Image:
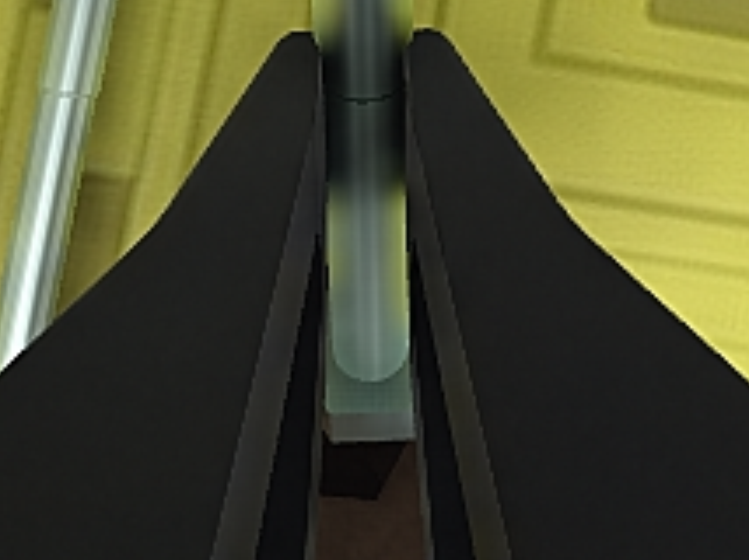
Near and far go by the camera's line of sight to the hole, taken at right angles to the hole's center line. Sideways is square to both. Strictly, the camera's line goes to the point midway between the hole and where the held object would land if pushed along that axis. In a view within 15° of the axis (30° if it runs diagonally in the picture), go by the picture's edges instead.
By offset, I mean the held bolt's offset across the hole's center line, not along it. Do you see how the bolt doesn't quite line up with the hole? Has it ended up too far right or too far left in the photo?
It's ended up too far right.

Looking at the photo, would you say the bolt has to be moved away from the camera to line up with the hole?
No

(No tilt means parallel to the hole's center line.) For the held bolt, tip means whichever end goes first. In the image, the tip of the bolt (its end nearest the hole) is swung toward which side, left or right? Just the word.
right

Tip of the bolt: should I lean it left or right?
Left.
